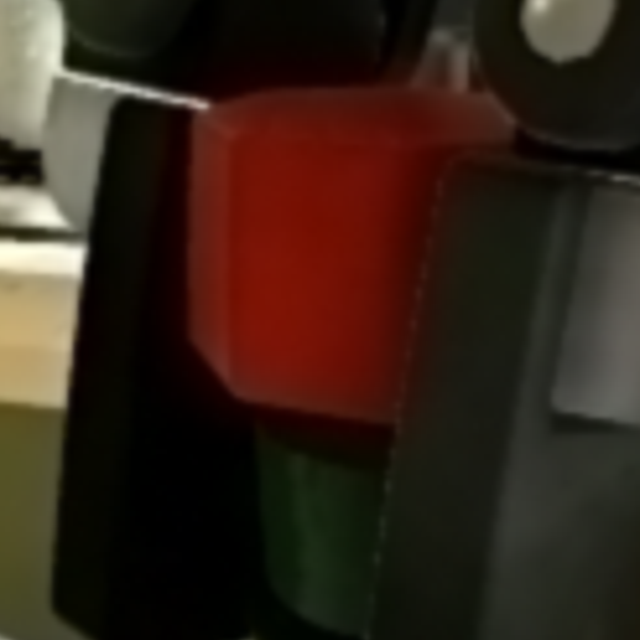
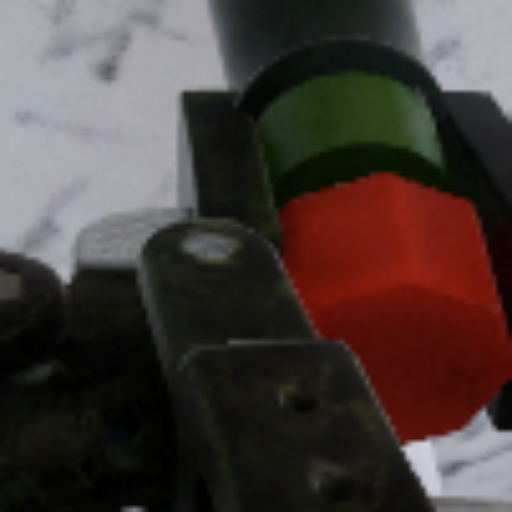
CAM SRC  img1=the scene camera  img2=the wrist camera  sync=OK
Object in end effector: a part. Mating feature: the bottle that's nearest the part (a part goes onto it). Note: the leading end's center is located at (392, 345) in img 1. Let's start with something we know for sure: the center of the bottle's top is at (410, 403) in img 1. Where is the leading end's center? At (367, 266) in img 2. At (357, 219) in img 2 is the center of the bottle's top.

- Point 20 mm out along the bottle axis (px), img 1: (409, 93)
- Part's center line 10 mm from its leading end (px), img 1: (391, 185)
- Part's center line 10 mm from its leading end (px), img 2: (384, 339)
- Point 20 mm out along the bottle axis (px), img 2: (390, 365)
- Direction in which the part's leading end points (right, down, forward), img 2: [-0.01, -0.62, 0.78]
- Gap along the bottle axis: 4.8 mm
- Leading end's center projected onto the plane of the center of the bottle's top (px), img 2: (360, 234)
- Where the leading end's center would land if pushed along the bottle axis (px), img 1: (394, 415)
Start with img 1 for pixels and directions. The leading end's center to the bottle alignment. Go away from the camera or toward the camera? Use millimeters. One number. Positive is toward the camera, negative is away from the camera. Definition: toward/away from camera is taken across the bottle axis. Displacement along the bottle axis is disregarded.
-1.9
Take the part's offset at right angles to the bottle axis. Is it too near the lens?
Yes
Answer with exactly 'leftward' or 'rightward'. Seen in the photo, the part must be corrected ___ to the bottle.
rightward
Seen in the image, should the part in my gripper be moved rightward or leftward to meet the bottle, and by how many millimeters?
Rightward, 1.1 mm
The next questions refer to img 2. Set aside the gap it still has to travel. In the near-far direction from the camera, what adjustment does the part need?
Move it nearer the camera.
